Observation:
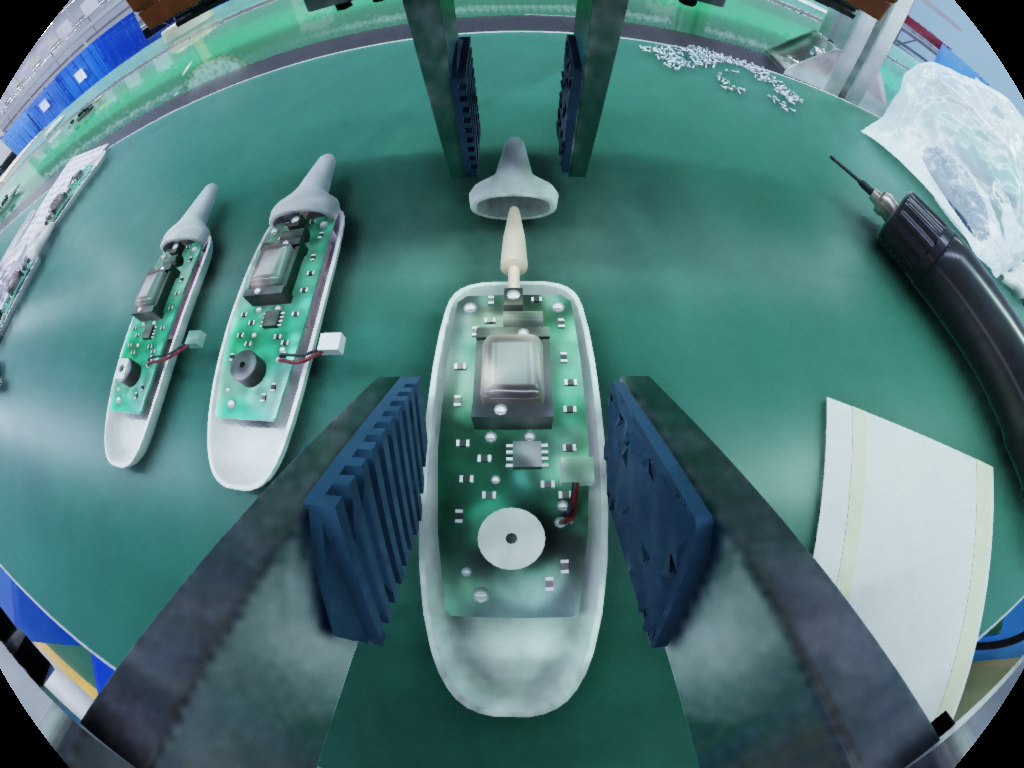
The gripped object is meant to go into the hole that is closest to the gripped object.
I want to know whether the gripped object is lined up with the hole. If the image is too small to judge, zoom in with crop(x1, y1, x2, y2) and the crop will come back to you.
crop(430, 150, 580, 300)
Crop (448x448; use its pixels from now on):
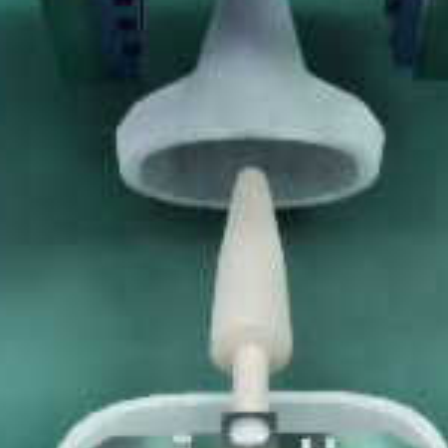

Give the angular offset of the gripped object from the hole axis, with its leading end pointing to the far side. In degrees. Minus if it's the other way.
8.5

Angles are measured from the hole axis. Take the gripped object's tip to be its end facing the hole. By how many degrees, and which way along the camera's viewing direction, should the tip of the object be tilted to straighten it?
8.5° toward the camera

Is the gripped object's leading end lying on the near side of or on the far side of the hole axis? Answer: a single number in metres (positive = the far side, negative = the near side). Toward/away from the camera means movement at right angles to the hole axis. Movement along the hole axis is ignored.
-0.0023

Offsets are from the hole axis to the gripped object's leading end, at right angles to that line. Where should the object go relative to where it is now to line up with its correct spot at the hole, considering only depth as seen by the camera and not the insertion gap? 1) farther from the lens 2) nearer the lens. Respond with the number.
1
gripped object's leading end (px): [251, 178]
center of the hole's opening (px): [249, 170]
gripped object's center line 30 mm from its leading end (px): [250, 400]
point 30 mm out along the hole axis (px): [244, 413]
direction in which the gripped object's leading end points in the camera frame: [0.01, -0.88, 0.48]
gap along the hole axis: 0.0035 m
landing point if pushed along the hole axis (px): [252, 154]
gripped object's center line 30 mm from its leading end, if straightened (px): [247, 433]
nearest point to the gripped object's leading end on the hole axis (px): [248, 194]
